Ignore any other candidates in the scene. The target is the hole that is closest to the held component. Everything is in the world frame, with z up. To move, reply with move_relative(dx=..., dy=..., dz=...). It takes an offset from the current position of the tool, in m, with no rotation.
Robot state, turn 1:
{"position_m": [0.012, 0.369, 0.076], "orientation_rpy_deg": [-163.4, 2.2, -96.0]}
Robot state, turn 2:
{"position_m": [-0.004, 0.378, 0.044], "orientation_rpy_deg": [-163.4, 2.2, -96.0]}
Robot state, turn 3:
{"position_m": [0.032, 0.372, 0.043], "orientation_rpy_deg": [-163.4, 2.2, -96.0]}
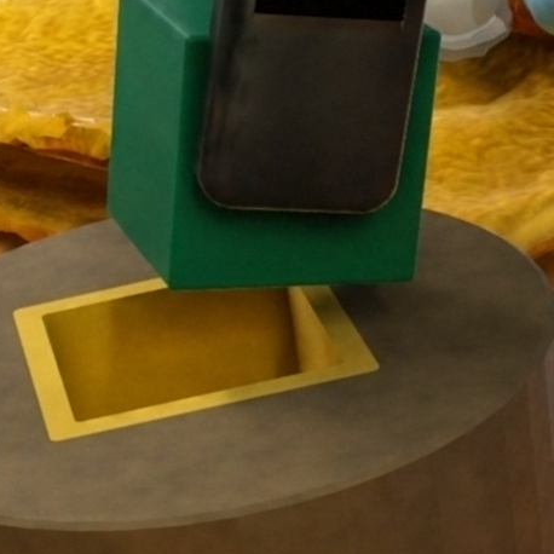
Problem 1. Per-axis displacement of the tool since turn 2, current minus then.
[0.036, -0.006, -0.001]
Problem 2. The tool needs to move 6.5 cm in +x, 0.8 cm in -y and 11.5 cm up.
move_relative(dx=0.065, dy=-0.008, dz=0.115)
